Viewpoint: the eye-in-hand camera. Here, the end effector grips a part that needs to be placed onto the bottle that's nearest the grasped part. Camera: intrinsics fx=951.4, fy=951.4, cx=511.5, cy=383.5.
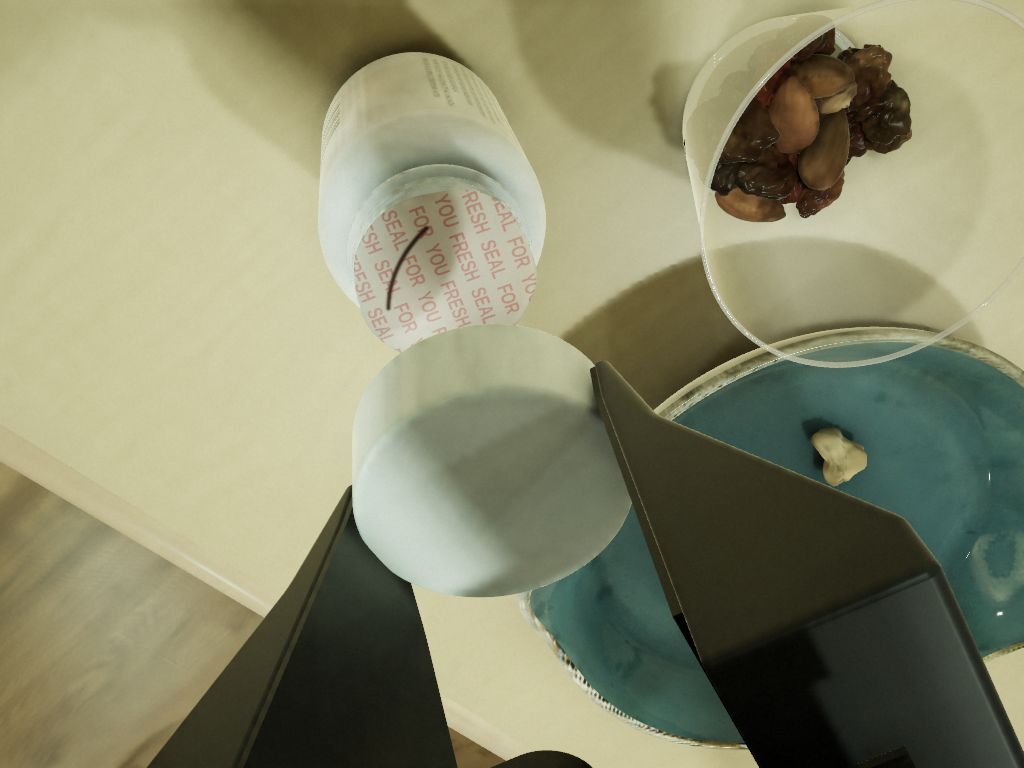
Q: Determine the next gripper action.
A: Swing the part's back end 2° right and 4° towards the camera, pivoting on its leading end. Shift the part 9.9 mm towards the camera. Then slide it straight on.
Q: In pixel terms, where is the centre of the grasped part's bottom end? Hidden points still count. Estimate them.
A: (485, 434)
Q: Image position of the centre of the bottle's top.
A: (448, 280)
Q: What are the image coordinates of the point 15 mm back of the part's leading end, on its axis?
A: (495, 494)
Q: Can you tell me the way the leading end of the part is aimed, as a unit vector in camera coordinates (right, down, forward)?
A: [-0.12, -0.58, 0.80]
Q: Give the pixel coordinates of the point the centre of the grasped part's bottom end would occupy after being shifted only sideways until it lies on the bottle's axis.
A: (471, 386)
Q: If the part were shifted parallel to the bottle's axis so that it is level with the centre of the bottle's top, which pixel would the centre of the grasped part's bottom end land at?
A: (459, 322)
